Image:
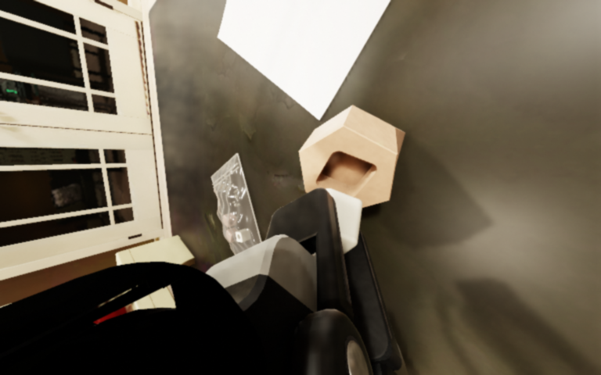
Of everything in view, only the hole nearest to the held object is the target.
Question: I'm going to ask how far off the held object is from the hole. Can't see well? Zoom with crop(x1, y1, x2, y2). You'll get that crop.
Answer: crop(270, 120, 390, 240)
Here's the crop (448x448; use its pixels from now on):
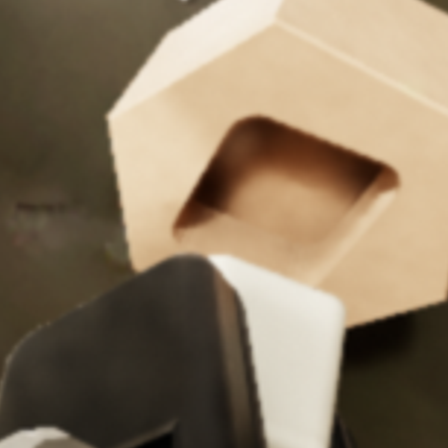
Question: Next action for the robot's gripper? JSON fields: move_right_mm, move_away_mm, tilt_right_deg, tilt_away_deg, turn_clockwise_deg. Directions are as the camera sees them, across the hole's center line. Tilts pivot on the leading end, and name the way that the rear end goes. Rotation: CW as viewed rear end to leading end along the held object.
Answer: {"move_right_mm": 0.2, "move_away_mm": 0.0, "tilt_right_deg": -1, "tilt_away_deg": -4, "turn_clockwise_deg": 0}
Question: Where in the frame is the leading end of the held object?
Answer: [242, 321]
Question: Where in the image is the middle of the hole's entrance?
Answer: [276, 210]
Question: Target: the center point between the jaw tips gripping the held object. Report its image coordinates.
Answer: [181, 387]
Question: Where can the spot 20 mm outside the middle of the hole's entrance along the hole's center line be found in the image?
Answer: [243, 322]
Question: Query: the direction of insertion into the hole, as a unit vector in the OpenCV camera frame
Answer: [0.33, -0.60, 0.73]
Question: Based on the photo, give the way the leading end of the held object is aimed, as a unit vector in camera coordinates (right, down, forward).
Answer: [0.32, -0.66, 0.68]
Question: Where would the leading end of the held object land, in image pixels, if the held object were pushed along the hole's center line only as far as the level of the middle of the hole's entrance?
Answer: [275, 209]
